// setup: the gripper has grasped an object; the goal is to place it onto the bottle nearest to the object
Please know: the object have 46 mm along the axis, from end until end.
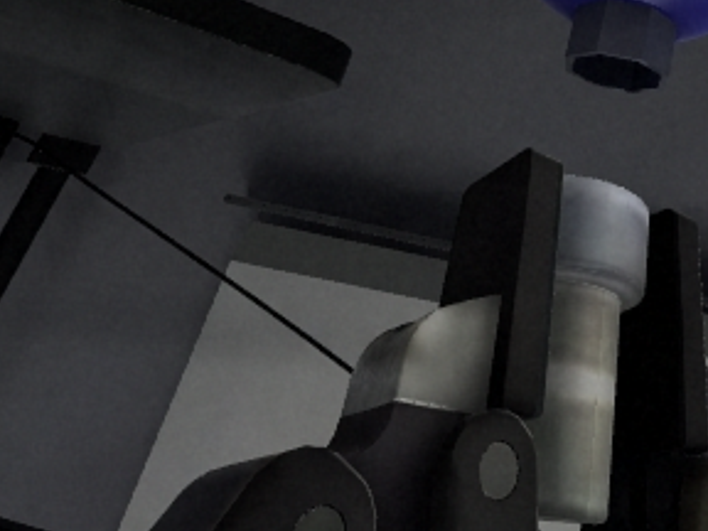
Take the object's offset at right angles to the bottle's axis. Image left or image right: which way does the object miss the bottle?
Image left
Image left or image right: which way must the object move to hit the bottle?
Image right
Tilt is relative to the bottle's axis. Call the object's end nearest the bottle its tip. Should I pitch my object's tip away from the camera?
No.
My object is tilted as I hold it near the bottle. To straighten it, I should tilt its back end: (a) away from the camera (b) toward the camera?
a
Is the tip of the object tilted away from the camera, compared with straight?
Yes
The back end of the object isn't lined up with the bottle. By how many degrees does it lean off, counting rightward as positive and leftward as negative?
+5°
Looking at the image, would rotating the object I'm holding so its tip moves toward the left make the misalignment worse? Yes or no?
Yes
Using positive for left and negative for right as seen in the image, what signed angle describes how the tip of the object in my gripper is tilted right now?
5°
